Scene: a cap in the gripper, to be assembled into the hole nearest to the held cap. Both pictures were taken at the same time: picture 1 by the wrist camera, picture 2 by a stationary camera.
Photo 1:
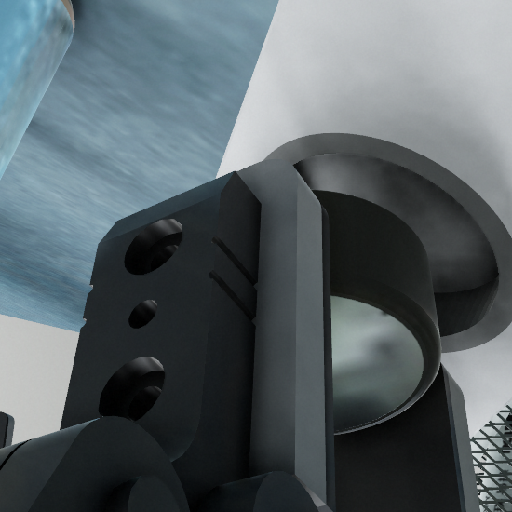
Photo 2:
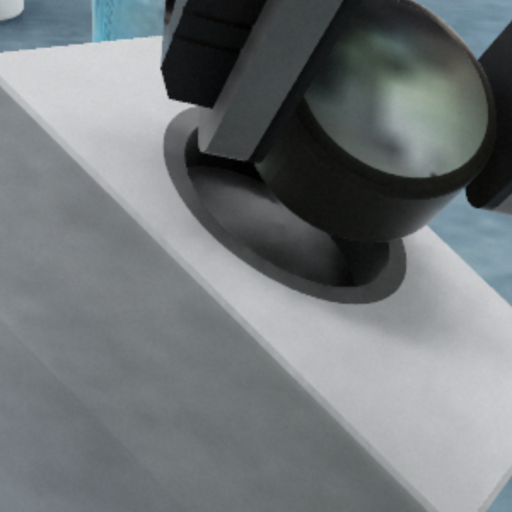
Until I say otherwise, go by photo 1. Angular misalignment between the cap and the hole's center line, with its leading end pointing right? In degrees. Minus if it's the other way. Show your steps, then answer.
Leading end at [302, 273]
10 mm back along its center line: [304, 336]
If it were straight, that would be at [266, 331]
The difference has a component of 35.5 px right
At about 8.77 px/mm, that's 35.5 / 8.77 = 4.0 mm
Its rear end leans asin(4.0 / 10) = 24° that way, so its leading end points left
Final answer: -24
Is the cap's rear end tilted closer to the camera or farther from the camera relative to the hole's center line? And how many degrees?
closer, 10°
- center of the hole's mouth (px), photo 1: [375, 251]
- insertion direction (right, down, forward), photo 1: [0.49, -0.66, 0.58]
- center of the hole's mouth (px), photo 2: [292, 200]
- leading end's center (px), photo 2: [350, 143]
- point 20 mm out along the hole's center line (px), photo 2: [375, 84]
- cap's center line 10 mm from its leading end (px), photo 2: [382, 104]
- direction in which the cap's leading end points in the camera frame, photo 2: [-0.48, 0.35, 0.81]
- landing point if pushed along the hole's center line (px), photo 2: [315, 190]
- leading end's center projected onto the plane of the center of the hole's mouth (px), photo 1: [331, 226]
